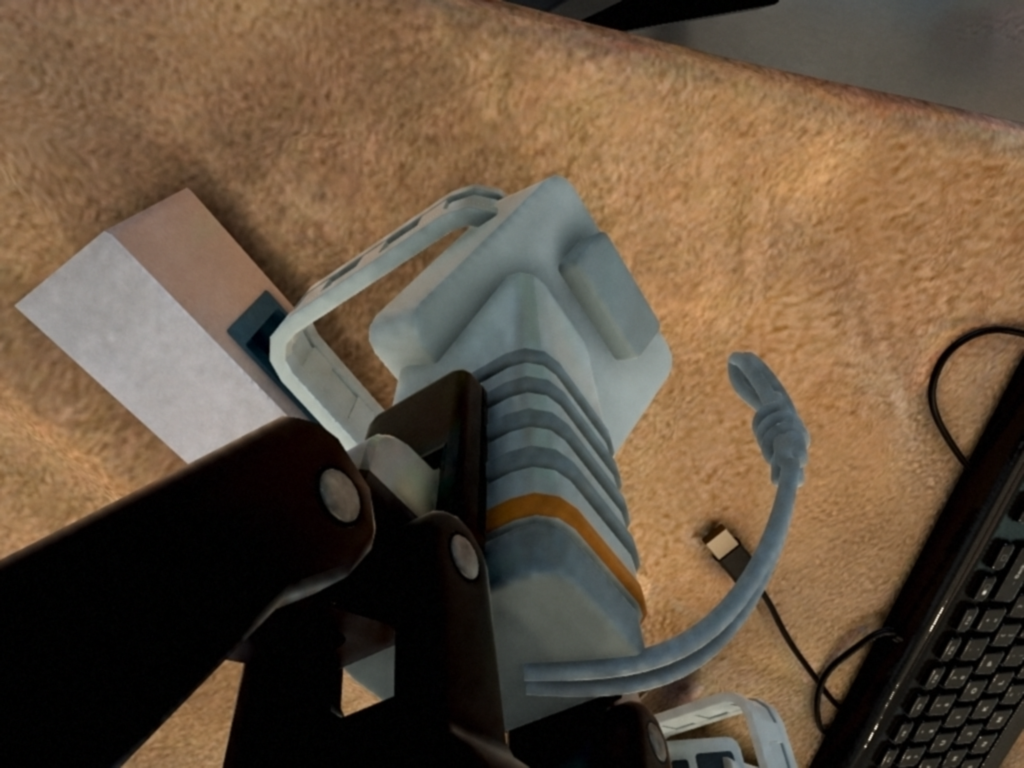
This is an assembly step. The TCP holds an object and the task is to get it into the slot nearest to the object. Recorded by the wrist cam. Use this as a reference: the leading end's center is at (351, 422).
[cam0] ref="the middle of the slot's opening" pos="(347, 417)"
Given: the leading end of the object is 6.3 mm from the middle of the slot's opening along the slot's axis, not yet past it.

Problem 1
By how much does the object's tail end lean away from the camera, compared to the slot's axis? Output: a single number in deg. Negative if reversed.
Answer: 1.3
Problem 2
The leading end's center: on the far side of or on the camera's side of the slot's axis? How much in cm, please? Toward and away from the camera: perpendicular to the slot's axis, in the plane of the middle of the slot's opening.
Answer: 1.0 cm to the camera's side
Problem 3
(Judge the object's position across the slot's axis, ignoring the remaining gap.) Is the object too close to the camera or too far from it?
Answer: Too close
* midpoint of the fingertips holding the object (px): (490, 467)
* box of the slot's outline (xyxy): [244, 307, 426, 523]
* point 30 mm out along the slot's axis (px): (421, 373)
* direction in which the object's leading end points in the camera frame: [-0.84, 0.46, 0.29]
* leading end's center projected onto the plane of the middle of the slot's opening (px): (335, 432)
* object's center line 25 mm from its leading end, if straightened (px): (416, 384)
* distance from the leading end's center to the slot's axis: 1.0 cm
